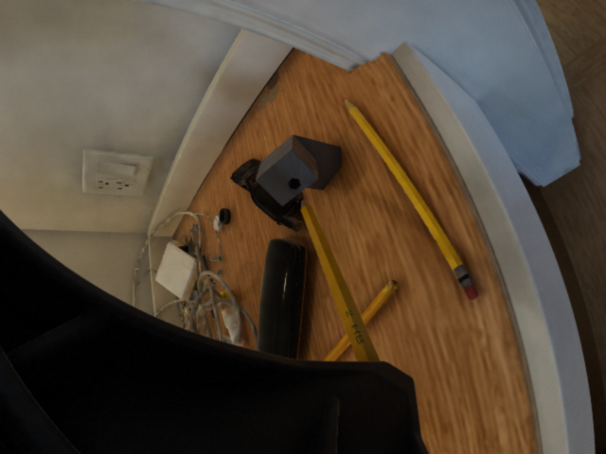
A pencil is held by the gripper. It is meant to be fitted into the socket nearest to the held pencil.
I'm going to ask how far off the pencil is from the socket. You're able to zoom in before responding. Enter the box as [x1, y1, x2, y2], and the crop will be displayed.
[260, 150, 360, 250]
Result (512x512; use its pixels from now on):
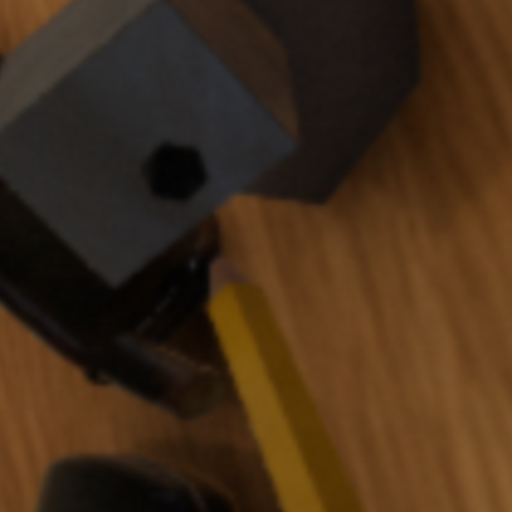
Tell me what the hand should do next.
Swing the pencil's rear end 9° left and 3° away from the camera, pivoting on its leading end. Move the pencil 5.3 mm left and 8.4 mm towards the camera. Then slide it straight in.
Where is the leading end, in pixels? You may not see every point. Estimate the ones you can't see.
(217, 258)
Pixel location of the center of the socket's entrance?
(174, 172)
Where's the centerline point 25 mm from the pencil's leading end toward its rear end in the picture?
(255, 350)
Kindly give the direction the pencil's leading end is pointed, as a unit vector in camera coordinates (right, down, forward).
[-0.17, -0.48, 0.86]
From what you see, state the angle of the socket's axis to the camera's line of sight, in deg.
24
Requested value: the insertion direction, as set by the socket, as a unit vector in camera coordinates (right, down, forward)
[-0.01, -0.53, 0.85]
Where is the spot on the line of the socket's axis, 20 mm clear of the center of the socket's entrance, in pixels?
(172, 243)
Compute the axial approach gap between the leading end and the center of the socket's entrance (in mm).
7.2
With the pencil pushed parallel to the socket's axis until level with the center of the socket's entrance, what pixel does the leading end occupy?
(216, 233)
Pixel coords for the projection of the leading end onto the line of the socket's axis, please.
(173, 196)
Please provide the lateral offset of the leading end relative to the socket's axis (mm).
10.0
